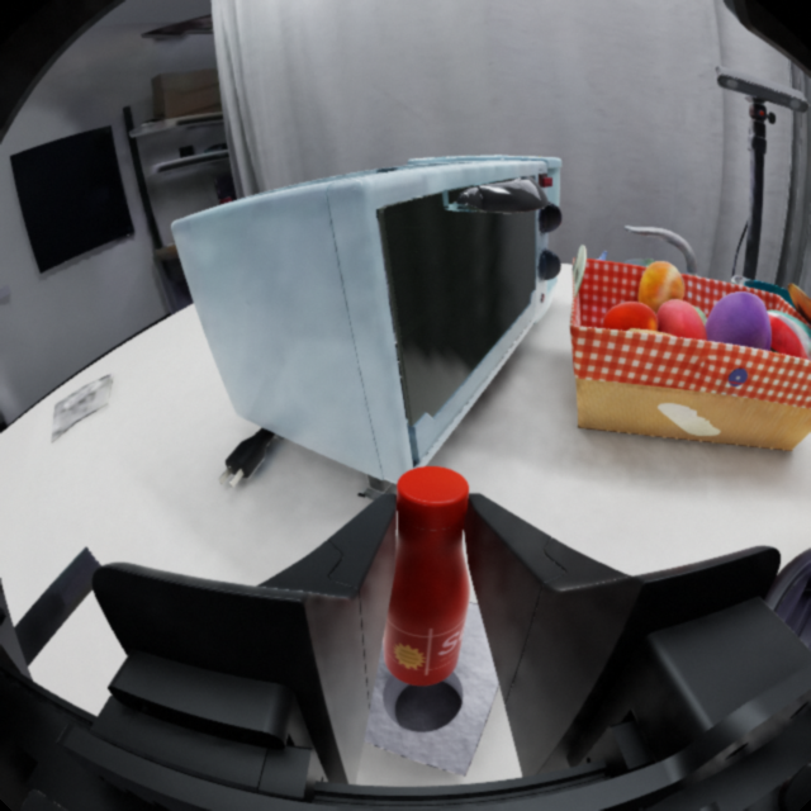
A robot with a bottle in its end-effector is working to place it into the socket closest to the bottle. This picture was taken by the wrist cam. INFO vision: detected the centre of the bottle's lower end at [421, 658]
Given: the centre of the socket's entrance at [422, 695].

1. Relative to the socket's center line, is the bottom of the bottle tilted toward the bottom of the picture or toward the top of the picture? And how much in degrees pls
down, 16°
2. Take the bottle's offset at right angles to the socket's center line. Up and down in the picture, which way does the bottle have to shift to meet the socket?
Down
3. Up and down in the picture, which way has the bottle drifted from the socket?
Up
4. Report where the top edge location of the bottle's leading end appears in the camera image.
[419, 630]
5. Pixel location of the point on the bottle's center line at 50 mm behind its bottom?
[427, 569]
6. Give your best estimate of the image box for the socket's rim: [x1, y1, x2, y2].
[383, 660, 463, 732]
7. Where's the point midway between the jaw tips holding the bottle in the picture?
[426, 511]
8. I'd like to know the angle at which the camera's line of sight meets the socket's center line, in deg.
12°
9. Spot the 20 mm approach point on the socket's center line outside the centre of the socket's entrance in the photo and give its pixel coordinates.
[417, 684]
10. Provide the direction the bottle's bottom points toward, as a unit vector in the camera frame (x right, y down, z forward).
[-0.02, 0.94, 0.34]
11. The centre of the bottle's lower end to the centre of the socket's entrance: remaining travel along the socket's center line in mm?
Unclear from nearly end-on: roughly 1 to 18 mm. A look from the side would help.
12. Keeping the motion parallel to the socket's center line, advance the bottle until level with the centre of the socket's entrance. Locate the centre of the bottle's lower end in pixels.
[422, 661]
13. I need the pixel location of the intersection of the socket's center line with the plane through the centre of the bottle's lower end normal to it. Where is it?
[421, 693]
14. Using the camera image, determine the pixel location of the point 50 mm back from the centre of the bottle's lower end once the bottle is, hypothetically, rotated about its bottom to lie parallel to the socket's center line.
[405, 607]
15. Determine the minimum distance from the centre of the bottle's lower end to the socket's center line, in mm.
14.6 mm
